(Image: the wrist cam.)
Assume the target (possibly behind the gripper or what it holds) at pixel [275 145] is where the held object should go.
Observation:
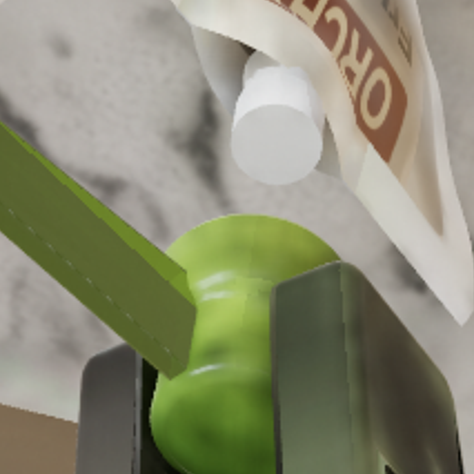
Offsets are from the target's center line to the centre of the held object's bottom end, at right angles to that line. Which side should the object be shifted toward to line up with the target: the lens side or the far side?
the far side
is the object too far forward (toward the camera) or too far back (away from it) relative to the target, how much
too far forward, 3.9 mm
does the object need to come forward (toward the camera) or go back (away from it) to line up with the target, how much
back, 3.9 mm
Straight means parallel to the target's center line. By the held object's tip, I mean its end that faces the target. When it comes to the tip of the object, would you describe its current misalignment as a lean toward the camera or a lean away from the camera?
Toward
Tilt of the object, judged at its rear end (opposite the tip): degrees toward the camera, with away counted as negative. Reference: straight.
-3.1°
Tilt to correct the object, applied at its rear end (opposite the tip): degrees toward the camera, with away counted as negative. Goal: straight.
3.1°
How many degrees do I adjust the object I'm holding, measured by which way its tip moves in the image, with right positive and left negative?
-1.5°
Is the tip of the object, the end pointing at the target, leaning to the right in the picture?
Yes
